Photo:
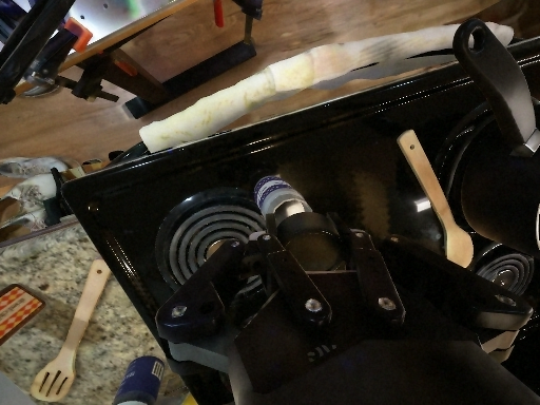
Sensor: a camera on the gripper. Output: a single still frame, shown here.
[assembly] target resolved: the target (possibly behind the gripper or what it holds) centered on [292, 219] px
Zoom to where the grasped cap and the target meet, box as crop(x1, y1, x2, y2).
crop(240, 170, 360, 290)
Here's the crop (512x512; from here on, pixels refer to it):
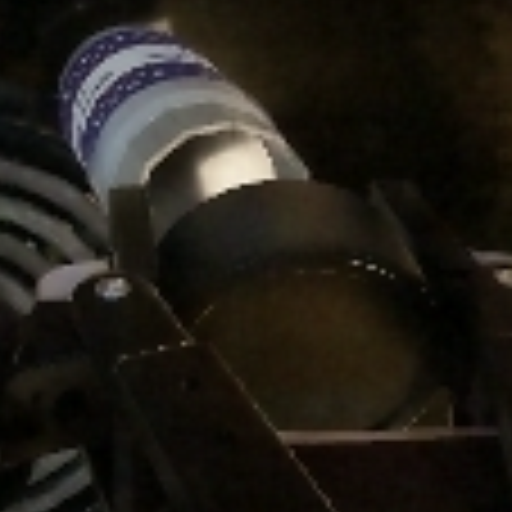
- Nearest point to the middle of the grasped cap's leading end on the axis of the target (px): (272, 275)
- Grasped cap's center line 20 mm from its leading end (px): (299, 366)
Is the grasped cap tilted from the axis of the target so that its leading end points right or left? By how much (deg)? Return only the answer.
Right, 8°
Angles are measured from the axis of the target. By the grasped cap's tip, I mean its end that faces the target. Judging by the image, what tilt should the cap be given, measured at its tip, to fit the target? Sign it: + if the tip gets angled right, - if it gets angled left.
-8°
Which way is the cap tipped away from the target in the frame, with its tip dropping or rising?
rising
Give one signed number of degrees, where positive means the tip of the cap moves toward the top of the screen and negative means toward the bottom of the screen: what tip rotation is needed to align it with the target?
-12
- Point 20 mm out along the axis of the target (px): (253, 251)
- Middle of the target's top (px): (222, 213)
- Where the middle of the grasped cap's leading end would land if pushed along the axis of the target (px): (224, 221)
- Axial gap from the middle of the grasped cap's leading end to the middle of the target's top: 3.05 cm
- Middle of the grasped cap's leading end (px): (274, 285)
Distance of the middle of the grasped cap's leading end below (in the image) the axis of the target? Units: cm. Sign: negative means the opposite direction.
0.19
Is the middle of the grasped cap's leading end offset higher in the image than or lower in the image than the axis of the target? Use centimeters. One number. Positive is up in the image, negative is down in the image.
-0.19
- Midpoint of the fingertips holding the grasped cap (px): (254, 225)
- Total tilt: 14°
